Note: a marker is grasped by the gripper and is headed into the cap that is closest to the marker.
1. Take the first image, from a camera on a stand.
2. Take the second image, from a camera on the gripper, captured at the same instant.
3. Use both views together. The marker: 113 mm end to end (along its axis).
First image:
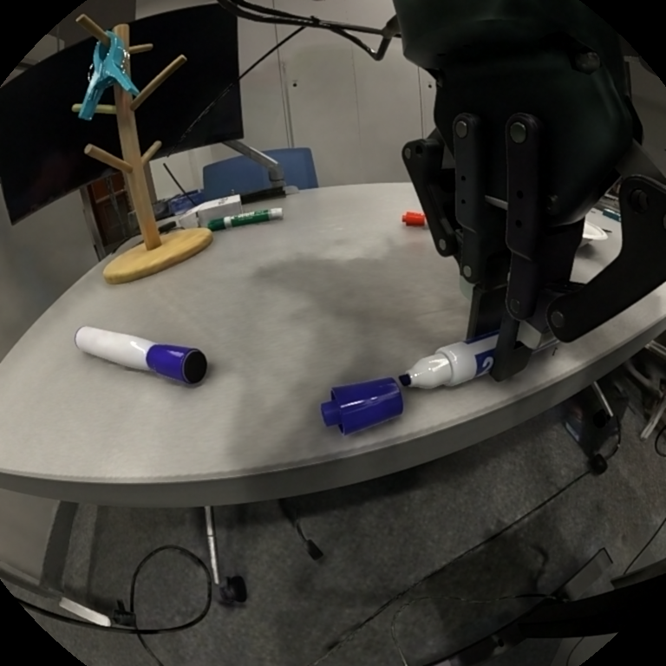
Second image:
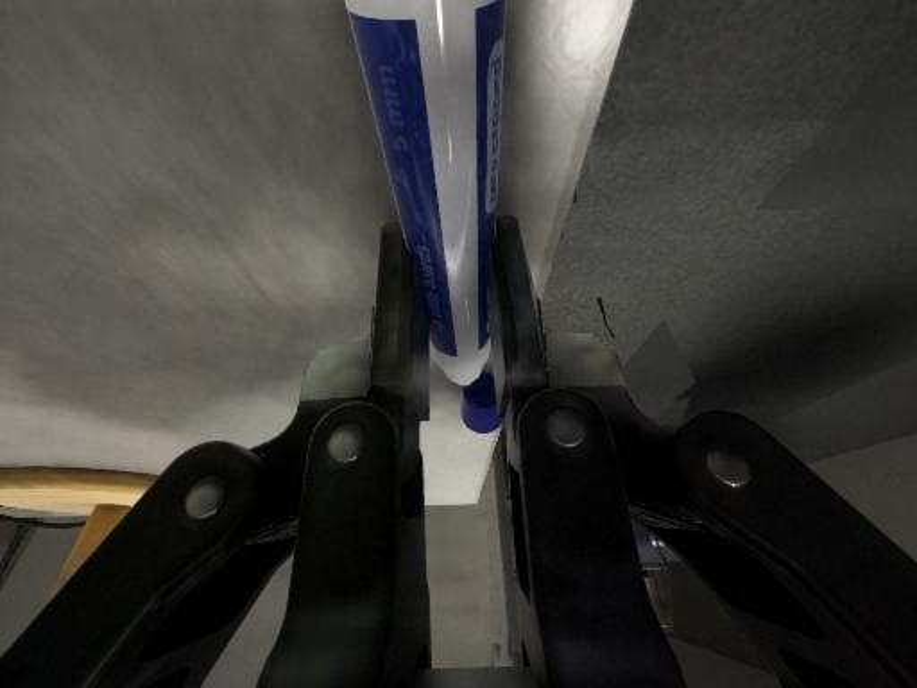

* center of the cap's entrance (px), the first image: (394, 395)
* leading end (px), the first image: (398, 381)
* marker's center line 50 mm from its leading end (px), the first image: (491, 350)
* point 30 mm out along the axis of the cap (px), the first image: (458, 375)
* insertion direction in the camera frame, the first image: [-0.96, 0.21, -0.17]
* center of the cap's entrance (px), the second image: (483, 389)
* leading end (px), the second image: (465, 385)
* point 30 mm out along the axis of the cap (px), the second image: (484, 345)
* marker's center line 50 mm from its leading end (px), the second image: (456, 292)
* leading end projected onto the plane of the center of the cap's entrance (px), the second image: (465, 391)
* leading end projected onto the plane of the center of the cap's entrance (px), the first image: (388, 384)

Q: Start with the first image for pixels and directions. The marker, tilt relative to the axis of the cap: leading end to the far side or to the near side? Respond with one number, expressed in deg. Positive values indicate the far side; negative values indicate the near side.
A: 0

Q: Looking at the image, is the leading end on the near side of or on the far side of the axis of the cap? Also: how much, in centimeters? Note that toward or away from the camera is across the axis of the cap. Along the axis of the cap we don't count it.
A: far side, 0.4 cm

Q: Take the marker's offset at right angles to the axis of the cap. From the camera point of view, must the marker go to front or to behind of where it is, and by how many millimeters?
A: To front, 4 mm

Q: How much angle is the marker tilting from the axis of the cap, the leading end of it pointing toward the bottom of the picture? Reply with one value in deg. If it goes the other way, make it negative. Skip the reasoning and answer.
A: 1

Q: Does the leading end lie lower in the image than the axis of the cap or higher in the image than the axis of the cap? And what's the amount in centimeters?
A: higher, 0.5 cm
